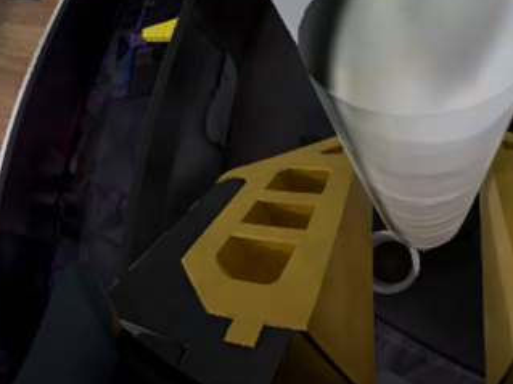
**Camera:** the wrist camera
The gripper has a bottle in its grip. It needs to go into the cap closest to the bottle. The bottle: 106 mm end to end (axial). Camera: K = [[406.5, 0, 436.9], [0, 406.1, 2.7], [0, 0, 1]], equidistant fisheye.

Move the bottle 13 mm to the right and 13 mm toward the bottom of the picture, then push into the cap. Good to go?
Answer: No. That move goes the wrong way. Swing the bottle's rear end 9° toward the bottom of the picture, pivoting on its leading end. Move the bottle 13 mm to the left and 13 mm toward the bottom of the picture. Then slide it straight in.
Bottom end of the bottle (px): [422, 228]
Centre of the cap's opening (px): [385, 262]
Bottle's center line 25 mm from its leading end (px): [422, 208]
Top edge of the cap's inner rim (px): [386, 236]
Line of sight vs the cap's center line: 6°
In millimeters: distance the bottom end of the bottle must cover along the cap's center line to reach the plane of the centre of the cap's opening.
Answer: Can't tell exactly from nearly end-on: about 0 to 14 mm. A look from the side would help.
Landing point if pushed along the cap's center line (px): [422, 229]
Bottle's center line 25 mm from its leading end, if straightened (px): [421, 221]
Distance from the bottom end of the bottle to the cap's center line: 18 mm
